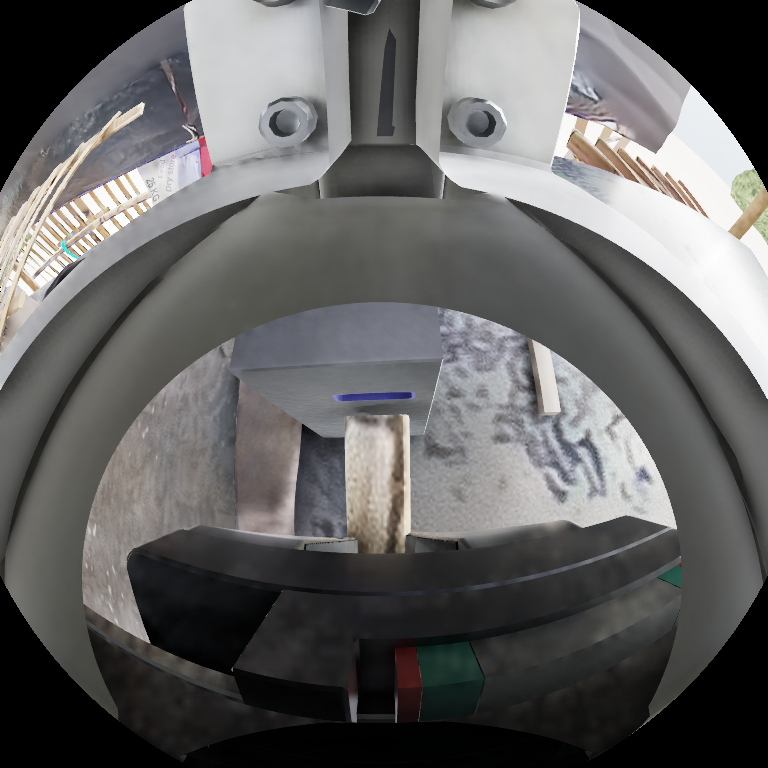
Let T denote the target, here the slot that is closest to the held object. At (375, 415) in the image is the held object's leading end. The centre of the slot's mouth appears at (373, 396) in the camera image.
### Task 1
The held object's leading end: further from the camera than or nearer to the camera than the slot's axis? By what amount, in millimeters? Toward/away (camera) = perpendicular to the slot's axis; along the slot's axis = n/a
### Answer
Further, 8.4 mm
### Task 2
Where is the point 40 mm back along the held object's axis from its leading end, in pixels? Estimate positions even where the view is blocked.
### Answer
(377, 533)
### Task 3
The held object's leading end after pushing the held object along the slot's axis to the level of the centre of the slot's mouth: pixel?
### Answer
(375, 404)
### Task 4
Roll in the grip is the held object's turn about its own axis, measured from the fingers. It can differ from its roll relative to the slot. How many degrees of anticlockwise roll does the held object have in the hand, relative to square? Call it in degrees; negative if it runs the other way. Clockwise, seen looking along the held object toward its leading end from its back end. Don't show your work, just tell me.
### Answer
27
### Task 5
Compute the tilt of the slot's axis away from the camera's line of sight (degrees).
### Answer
72 deg
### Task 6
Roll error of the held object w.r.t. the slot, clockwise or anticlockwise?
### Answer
Anticlockwise
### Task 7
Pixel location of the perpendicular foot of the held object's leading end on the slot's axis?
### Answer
(373, 408)
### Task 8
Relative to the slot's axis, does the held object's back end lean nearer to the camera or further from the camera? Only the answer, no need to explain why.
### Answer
Further
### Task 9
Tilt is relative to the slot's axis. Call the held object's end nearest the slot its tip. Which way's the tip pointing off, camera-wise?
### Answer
Toward the camera.
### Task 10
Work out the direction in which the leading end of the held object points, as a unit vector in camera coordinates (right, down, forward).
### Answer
[-0.02, -0.99, 0.14]
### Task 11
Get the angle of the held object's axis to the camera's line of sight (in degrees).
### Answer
88 deg
